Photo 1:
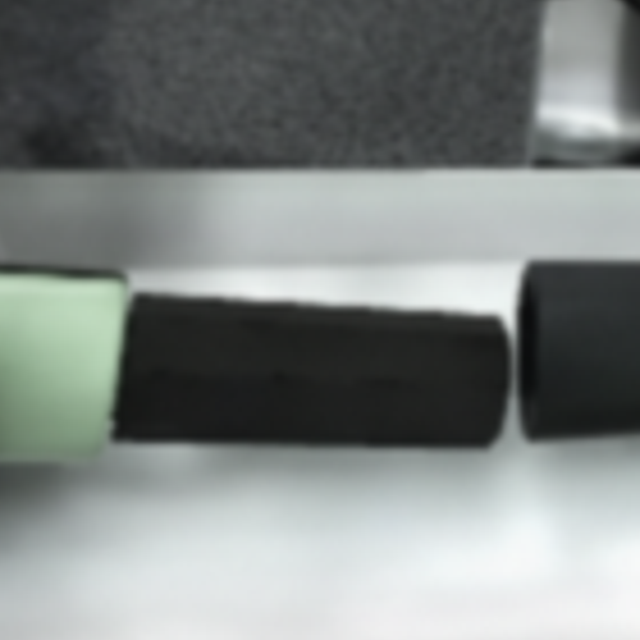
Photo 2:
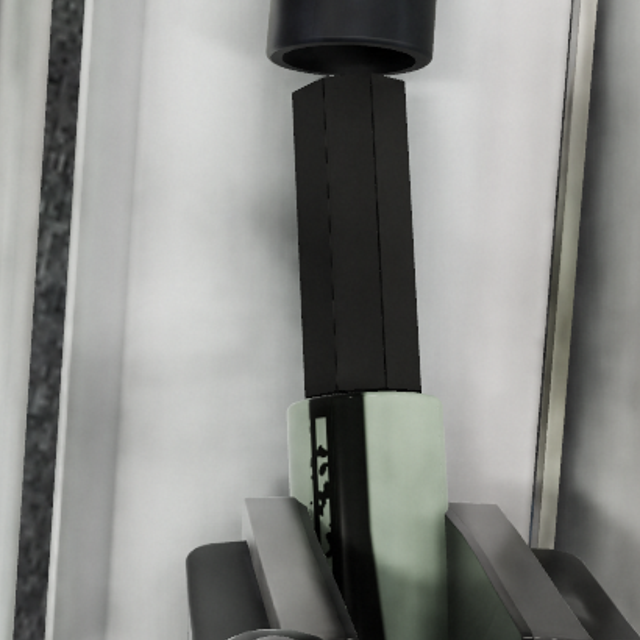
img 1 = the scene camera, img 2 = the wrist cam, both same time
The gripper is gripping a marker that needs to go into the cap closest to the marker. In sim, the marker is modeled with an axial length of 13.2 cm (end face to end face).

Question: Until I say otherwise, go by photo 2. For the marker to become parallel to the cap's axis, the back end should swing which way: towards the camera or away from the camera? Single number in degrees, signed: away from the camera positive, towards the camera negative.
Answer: 9
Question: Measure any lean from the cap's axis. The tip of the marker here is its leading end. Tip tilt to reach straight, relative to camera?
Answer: 9° toward the camera.
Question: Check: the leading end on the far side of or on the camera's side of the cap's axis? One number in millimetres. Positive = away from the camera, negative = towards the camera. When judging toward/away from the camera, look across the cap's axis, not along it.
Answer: 3.3
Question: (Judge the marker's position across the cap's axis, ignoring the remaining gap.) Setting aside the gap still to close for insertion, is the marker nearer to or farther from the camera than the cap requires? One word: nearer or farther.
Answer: farther
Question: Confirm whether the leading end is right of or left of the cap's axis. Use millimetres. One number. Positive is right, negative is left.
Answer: 0.4
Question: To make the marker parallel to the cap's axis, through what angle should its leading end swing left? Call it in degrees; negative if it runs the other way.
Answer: -7
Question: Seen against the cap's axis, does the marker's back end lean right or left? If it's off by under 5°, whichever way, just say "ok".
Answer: Right
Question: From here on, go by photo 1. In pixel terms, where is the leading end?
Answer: [492, 381]
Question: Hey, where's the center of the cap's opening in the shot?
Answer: [525, 350]
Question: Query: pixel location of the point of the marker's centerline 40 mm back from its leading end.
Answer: [75, 364]
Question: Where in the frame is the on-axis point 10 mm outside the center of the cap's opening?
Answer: [428, 353]
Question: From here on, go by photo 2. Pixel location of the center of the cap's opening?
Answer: [348, 60]
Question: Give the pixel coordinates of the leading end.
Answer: [348, 94]
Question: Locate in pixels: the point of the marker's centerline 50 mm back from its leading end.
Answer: [369, 520]
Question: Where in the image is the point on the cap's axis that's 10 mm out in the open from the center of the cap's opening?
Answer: [341, 147]
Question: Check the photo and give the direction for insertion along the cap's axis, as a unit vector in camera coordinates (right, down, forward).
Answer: [0.07, -1.00, -0.05]
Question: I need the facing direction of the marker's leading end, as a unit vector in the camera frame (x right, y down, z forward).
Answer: [-0.02, -0.99, 0.13]
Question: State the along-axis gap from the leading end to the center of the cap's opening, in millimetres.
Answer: 3.3 mm
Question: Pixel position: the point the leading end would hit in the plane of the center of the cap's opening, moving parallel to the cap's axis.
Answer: [350, 66]
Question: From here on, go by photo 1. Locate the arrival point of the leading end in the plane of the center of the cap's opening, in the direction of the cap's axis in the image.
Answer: [524, 380]
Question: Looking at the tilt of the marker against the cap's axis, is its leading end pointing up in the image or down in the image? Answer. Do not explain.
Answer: Down
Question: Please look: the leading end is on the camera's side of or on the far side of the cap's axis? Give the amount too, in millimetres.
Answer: Far side, 1.3 mm
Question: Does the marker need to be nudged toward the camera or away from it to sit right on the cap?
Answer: Toward it
